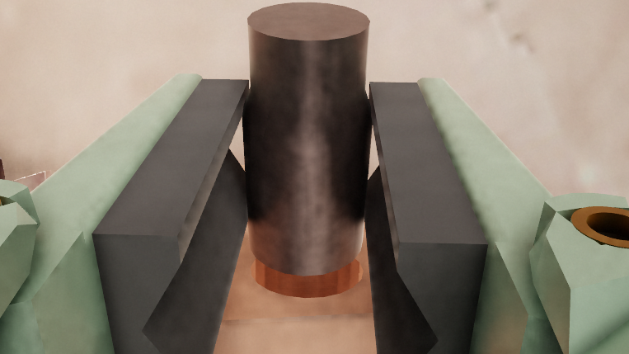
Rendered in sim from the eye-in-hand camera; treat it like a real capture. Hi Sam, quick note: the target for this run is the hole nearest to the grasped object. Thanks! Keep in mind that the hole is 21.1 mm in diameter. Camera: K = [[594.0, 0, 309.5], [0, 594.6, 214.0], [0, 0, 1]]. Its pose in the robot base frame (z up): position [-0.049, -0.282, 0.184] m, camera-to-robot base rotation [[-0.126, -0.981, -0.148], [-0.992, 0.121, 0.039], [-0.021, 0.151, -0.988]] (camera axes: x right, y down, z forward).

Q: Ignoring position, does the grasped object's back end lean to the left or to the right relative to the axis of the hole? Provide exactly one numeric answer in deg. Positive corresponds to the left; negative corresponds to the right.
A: 0
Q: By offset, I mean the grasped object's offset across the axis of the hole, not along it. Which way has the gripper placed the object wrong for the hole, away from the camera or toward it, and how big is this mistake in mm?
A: Toward the camera, 5.7 mm.
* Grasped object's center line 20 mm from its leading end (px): [307, 136]
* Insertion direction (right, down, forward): [-0.02, 0.92, 0.39]
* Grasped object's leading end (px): [305, 238]
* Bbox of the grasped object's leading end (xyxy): [248, 205, 362, 276]
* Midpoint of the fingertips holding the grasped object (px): [308, 147]
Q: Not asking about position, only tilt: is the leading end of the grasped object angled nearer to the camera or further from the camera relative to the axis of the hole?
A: Further
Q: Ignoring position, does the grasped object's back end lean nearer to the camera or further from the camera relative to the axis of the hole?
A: Nearer
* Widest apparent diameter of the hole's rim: 113 px
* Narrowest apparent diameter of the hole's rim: 54 px
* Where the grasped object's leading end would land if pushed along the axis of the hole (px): [304, 283]
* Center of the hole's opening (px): [306, 268]
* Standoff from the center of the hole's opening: 9.1 mm
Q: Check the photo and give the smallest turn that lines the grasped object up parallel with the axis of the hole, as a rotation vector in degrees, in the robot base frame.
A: [2, 12, 0]
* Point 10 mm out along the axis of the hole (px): [308, 220]
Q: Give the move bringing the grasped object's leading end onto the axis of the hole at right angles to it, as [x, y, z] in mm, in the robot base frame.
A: [1.4, -0.5, -5.5]
